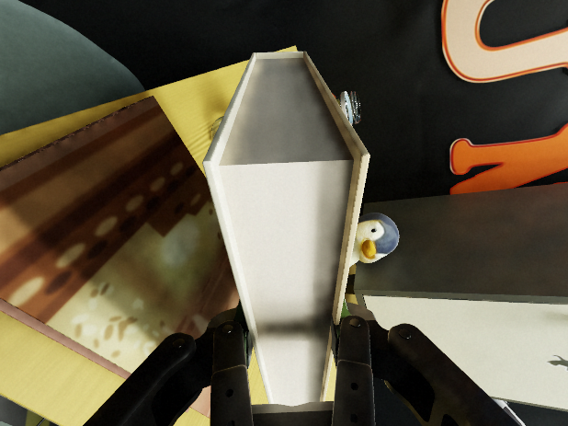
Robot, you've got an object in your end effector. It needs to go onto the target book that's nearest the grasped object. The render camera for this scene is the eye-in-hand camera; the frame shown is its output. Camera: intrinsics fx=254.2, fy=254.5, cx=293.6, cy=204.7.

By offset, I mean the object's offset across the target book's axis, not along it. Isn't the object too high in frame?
Yes
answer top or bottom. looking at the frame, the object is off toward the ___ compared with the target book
top
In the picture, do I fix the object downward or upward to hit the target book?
Fix it downward in the picture.
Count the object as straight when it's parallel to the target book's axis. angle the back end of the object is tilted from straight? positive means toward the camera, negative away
-26°
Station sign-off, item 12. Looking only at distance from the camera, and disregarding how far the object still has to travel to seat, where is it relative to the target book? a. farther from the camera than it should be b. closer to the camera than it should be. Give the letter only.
b
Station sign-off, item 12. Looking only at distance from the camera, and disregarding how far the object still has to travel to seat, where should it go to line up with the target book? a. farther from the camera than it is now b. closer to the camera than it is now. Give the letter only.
a
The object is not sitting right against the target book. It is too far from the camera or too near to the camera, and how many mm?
Too near to the camera, by 9 mm.
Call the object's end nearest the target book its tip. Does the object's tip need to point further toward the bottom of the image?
No
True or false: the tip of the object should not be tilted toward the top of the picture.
False
